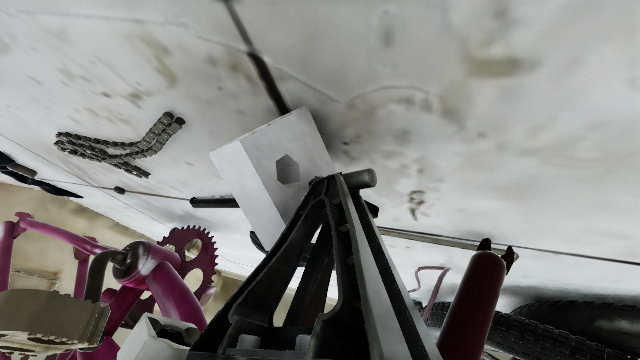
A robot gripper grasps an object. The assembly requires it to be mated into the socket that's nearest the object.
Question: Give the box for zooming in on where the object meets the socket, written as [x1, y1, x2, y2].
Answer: [250, 120, 390, 260]
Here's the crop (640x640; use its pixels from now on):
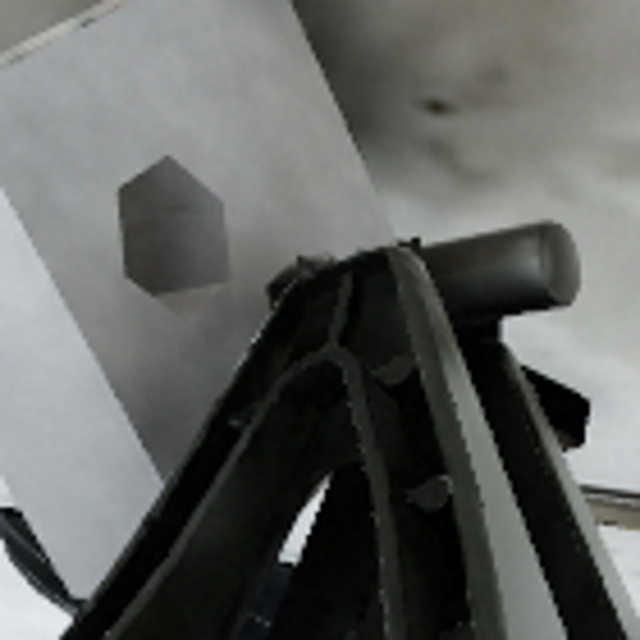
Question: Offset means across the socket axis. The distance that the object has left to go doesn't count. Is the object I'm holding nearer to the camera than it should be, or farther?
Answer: It's farther than it should be.
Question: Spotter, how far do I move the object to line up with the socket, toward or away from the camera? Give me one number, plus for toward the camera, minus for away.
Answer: +7.8 mm
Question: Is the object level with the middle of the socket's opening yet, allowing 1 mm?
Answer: no
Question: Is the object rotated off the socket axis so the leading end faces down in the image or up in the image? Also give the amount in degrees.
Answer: 1.1 degrees down
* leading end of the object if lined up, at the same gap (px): (222, 226)
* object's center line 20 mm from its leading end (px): (455, 282)
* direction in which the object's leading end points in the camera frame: [-0.80, 0.17, 0.57]
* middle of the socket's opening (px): (176, 237)
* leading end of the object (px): (292, 313)
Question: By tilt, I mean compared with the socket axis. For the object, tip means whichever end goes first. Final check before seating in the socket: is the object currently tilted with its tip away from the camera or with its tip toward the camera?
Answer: It is tilted with its tip 5.9° toward the camera.
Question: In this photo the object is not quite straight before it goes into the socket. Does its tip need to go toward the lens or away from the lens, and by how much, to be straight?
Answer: Away from the lens, 5.9°
